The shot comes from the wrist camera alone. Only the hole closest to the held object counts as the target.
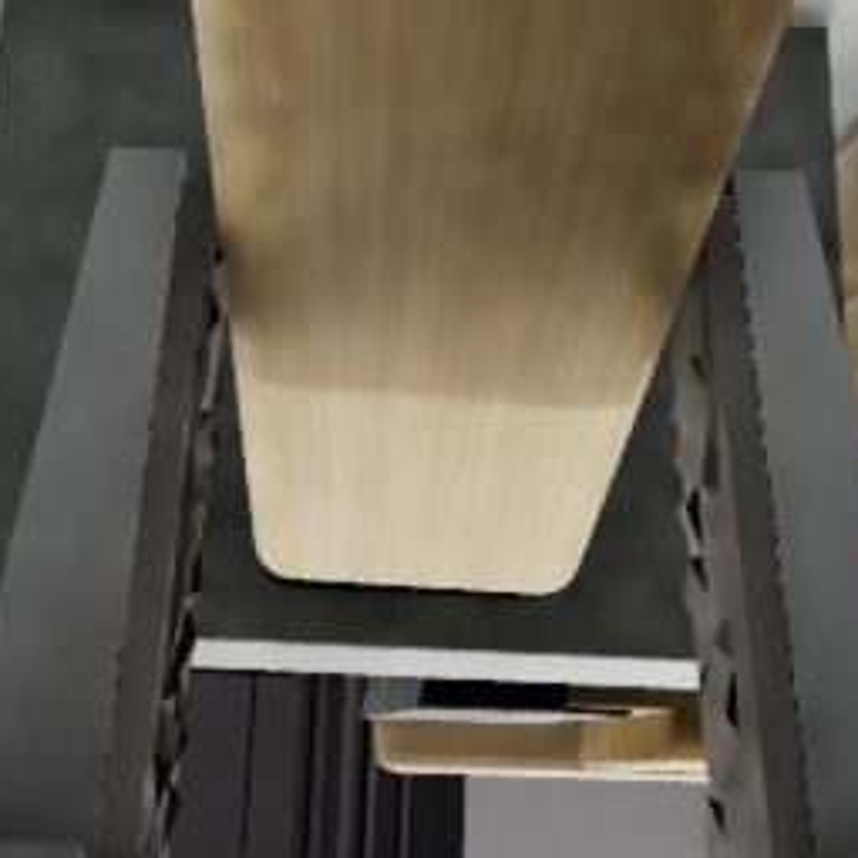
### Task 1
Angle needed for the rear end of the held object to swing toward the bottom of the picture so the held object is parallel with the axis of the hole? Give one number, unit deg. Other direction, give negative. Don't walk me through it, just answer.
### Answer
+8
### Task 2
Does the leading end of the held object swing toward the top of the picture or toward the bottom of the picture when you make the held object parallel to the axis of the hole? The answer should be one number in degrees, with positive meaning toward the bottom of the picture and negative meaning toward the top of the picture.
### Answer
-8
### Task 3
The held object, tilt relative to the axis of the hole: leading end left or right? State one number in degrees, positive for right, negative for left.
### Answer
+3
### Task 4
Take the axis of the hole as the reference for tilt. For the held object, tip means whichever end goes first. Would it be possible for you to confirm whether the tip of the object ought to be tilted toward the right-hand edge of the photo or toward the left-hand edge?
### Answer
It ought to be tilted toward the left-hand edge.
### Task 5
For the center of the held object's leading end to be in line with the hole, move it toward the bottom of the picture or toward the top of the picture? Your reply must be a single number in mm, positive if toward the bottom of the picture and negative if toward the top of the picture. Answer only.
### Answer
-1
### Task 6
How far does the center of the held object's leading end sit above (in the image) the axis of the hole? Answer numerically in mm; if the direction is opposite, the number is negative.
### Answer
-1
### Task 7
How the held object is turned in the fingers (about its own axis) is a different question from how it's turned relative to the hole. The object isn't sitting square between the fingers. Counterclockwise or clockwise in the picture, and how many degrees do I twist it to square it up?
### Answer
Counterclockwise, 2°
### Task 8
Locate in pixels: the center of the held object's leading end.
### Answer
[418, 530]
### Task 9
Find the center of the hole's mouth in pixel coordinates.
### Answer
[416, 527]
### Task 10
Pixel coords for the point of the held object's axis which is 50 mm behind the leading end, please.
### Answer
[442, 335]
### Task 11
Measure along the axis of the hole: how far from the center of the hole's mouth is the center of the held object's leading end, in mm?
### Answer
Can't tell exactly from nearly end-on: probably 0 to 18 mm. A look from the side would help.
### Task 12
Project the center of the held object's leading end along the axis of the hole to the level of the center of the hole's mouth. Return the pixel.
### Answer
[407, 544]
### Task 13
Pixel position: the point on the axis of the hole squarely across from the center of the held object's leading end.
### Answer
[428, 513]
